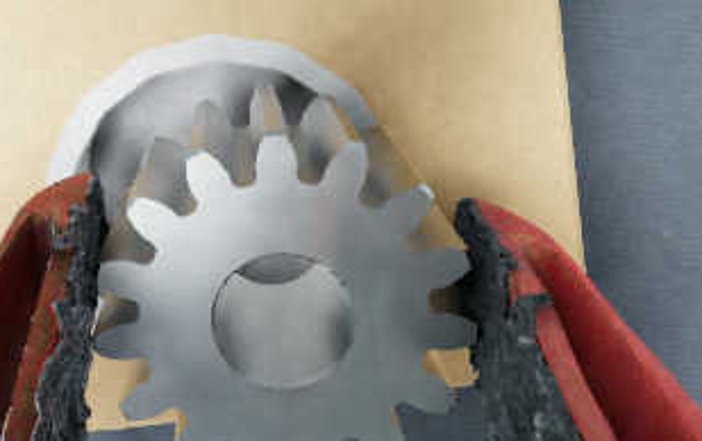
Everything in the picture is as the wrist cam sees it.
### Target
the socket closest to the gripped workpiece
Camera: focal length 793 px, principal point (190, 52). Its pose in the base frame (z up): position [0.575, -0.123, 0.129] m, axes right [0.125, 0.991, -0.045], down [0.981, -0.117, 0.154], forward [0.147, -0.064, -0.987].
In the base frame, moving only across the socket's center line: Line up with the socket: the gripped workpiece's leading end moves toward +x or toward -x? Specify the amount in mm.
-x, 2.8 mm
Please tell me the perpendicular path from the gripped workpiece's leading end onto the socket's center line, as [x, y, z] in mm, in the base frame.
[-2.8, -6.5, 0.0]
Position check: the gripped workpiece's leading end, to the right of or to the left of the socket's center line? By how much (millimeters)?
right, 6.7 mm
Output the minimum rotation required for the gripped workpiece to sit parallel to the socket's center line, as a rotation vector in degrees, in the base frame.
[0, 0, 0]
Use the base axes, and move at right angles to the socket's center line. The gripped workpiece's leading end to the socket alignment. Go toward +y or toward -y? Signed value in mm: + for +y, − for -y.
-6.5
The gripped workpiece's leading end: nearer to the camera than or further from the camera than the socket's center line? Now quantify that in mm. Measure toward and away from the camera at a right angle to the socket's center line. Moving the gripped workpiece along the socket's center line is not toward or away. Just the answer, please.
further, 2.4 mm
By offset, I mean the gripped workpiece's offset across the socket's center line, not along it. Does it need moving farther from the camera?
No.
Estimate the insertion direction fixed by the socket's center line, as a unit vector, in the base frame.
[0.00, 0.00, -1.00]
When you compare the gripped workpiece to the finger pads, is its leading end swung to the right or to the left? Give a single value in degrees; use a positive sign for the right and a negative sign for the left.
0
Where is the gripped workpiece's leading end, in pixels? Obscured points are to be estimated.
(271, 233)
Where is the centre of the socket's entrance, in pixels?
(222, 213)
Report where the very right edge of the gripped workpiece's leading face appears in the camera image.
(425, 225)
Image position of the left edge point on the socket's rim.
(69, 221)
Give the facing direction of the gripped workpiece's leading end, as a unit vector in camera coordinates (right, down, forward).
[0.05, -0.15, 0.99]
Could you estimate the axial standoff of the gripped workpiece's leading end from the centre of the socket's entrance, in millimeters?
2.4 mm
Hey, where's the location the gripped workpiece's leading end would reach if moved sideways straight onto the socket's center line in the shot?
(222, 219)
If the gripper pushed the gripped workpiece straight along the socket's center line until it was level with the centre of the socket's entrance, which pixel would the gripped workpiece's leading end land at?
(270, 226)
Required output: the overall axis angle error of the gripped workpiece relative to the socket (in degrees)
0°
